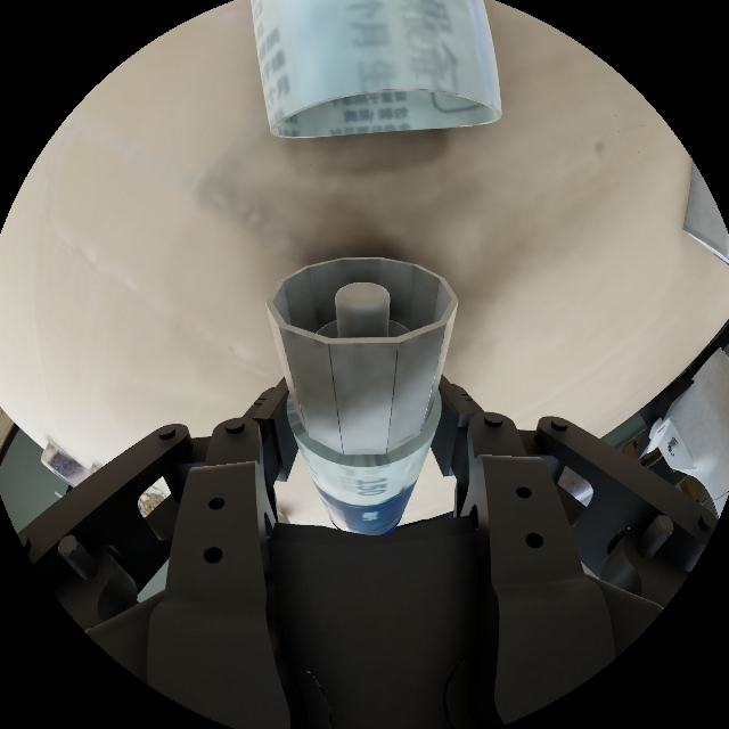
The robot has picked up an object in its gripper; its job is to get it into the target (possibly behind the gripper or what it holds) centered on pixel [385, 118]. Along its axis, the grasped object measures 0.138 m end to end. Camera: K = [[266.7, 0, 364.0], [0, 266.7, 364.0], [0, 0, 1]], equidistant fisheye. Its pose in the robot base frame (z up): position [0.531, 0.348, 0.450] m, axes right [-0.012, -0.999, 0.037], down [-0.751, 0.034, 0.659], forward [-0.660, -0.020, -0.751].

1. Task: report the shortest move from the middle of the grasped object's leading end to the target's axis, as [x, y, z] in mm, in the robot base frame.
[1.0, -9.5, -9.2]
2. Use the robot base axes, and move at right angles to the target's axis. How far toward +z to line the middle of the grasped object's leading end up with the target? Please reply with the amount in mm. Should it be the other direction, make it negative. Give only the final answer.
-9.2
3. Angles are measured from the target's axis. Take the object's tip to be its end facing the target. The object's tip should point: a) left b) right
a
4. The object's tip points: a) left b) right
b
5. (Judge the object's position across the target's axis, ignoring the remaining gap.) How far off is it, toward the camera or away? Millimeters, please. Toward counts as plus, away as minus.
+9.7 mm
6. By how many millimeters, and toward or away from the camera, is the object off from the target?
9.7 mm toward the camera.
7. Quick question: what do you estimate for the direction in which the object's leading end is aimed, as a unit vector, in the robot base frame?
[1.00, 0.00, 0.01]
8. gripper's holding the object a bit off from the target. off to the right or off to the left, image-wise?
to the left
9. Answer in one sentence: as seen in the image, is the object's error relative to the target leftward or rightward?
Its error is leftward.
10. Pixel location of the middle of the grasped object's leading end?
(361,286)
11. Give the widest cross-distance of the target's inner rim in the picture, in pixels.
217
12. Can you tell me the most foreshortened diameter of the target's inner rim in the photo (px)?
41
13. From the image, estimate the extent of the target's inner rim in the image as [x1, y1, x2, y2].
[278, 90, 494, 136]
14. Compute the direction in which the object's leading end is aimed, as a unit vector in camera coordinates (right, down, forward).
[-0.01, -0.74, -0.67]
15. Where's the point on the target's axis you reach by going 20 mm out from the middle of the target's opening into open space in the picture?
(394,202)
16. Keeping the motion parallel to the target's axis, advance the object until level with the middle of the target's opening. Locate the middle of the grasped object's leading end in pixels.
(337,114)
